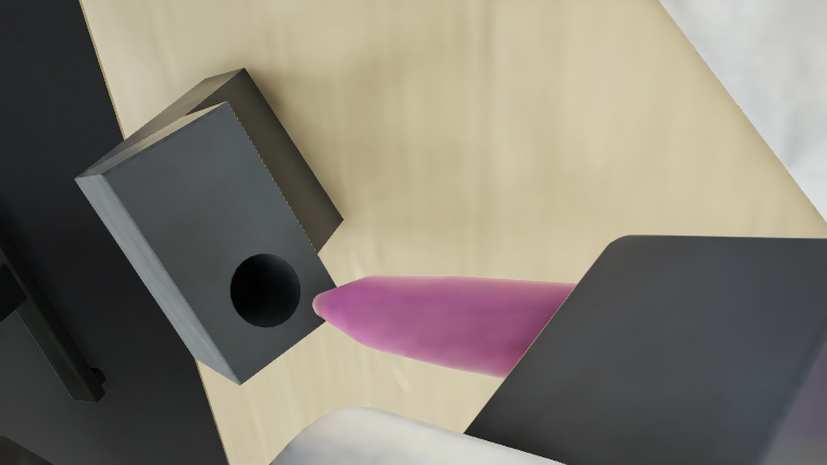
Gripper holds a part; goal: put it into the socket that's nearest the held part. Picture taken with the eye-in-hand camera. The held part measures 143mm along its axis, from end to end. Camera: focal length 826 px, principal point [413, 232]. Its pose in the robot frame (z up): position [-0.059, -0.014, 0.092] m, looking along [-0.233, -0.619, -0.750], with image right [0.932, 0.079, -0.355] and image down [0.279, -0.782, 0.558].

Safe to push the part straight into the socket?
No. Tilt the part's tail end 4.1° down in the image and 8.7° closer to the camera, pivoting on its leading end. Then guide it straight in.
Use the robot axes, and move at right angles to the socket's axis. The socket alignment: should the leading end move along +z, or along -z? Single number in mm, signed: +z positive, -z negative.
0.3
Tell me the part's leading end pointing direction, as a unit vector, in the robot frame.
[-0.77, -0.53, -0.36]
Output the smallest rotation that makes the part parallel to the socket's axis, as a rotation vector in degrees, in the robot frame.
[4, -8, 4]
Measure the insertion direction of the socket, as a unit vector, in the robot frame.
[-0.67, -0.55, -0.49]
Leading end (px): [319, 304]
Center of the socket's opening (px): [266, 290]
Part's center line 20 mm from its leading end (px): [409, 316]
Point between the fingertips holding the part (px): [761, 337]
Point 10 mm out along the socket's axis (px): [288, 296]
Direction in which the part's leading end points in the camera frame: [-0.63, 0.00, 0.77]
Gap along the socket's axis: 20.2 mm
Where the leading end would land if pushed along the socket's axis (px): [269, 291]
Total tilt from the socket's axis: 9.6°
